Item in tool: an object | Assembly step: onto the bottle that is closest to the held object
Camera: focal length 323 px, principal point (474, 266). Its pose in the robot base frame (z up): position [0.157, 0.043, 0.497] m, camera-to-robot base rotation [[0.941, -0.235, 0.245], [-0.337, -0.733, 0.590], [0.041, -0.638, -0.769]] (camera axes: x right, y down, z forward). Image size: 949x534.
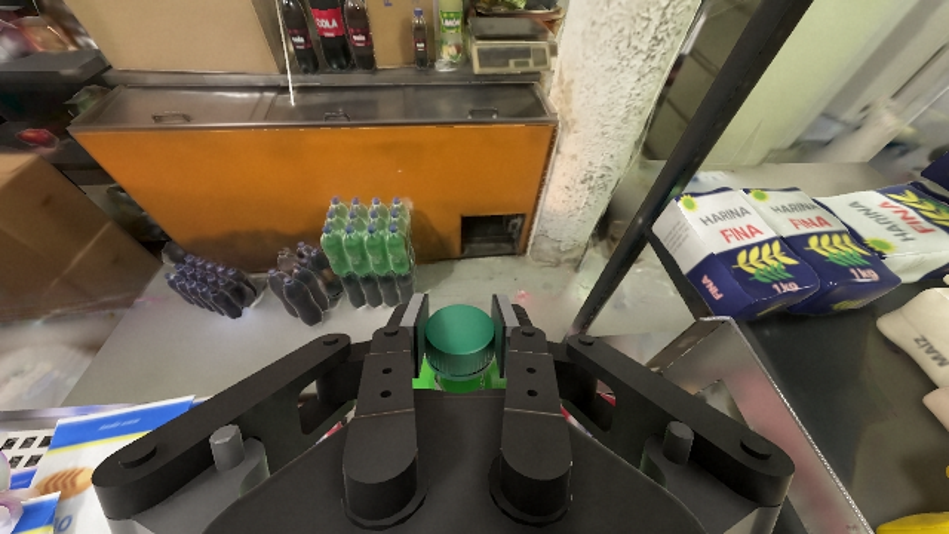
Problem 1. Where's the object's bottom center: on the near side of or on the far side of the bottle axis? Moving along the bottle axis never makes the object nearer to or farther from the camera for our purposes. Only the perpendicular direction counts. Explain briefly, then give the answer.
Bottom at (459, 351), bottle at (460, 371)
Gap along the axis ≈ 14.4 mm
Pushed straight on, it lands at (459, 364)
Its miss has a component of 7.4 px to the far side
Scale that way ≈ 1.98 px/mm
Offset = 7.4 / 1.98 = 3.7 mm
So: far side
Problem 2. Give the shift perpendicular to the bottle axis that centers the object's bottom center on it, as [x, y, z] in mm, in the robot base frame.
[-0.7, -3.7, 0.0]
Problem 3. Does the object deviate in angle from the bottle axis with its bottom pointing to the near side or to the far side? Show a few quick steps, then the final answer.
Bottom at (459, 351)
10 mm back along its center line: (460, 336)
If it were straight, that would be at (460, 341)
The difference has a component of 5.6 px to the far side
At about 2.08 px/mm, that's 5.6 / 2.08 = 2.7 mm
Its top leans asin(2.7 / 10) = 16° that way, so its bottom points to the near side
So: near side
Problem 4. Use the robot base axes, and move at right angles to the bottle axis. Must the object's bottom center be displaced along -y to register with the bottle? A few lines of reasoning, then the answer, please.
Move right ≈ 0.6 mm, along [0.95, -0.33, 0.00]
Move to the far side ≈ -3.7 mm, along [0.33, 0.95, 0.00]
y: 0.6 × -0.33 + -3.7 × 0.95 = -3.7 mm
So: yes
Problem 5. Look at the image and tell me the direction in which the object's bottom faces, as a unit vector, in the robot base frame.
[-0.08, -0.25, -0.96]
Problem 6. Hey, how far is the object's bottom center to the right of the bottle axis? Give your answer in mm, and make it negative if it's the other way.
-0.6
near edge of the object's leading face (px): (459, 381)
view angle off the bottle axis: 22°
